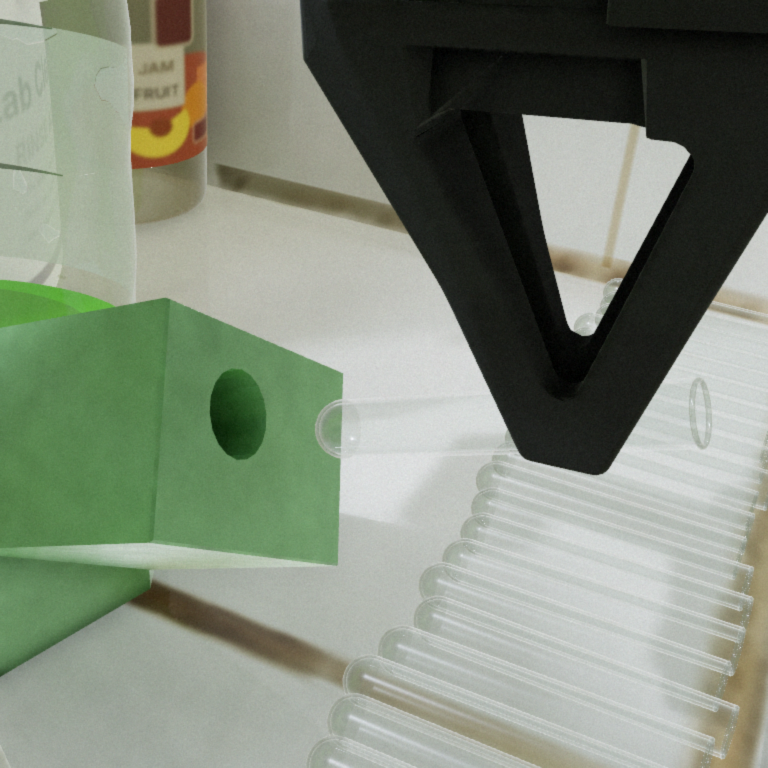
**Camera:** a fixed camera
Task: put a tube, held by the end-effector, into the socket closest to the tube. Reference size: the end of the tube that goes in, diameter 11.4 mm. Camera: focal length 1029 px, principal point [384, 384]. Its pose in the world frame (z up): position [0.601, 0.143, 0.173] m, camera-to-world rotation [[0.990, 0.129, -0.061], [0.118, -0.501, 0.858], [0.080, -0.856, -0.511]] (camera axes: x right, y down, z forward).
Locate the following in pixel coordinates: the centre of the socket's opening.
[239, 414]
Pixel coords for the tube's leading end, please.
[320, 430]
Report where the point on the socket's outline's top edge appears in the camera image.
[234, 367]
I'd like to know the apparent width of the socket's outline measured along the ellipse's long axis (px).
91 px
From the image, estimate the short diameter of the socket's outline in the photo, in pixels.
56 px
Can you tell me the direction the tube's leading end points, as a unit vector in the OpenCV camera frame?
[-0.86, 0.06, 0.51]
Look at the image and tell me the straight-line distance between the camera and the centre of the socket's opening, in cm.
19.5 cm
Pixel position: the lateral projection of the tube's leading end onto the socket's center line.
[285, 409]
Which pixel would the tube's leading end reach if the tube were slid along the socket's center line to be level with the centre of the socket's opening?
[275, 434]
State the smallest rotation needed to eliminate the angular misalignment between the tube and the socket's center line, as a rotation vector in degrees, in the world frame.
[-1, -1, 2]
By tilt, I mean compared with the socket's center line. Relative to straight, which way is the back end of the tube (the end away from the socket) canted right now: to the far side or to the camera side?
Camera side
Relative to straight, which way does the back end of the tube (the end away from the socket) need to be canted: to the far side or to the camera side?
Far side
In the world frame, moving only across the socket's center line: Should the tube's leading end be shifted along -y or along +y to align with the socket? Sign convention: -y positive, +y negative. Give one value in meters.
0.0068
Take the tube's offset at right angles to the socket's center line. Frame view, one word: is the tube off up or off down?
down
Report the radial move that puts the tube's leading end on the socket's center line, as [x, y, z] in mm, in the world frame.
[-5.7, -6.8, 8.1]
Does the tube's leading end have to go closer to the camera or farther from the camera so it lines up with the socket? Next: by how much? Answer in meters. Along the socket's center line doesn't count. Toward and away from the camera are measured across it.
Closer, 0.0111 m
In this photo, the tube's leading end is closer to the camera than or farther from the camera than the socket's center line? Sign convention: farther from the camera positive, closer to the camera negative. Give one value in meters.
0.0111
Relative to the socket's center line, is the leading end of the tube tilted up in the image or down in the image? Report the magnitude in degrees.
Up, 2°
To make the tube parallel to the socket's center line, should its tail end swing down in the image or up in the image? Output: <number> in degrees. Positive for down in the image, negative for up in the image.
-2
